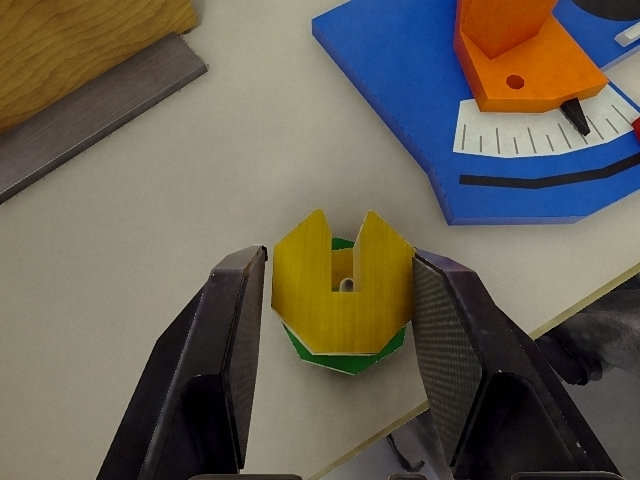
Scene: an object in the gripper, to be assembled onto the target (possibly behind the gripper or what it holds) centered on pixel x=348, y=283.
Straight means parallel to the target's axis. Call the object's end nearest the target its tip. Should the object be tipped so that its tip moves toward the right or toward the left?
Its tip should move toward the right.
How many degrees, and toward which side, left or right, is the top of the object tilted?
4 degrees, right
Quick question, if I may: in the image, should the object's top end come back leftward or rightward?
It should come back 4° leftward.
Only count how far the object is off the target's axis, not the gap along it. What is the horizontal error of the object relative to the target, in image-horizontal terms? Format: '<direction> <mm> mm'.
left 3.5 mm
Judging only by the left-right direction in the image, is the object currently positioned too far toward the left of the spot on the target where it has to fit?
Yes
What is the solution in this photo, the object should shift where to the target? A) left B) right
B
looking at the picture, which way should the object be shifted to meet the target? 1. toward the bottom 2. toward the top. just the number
2
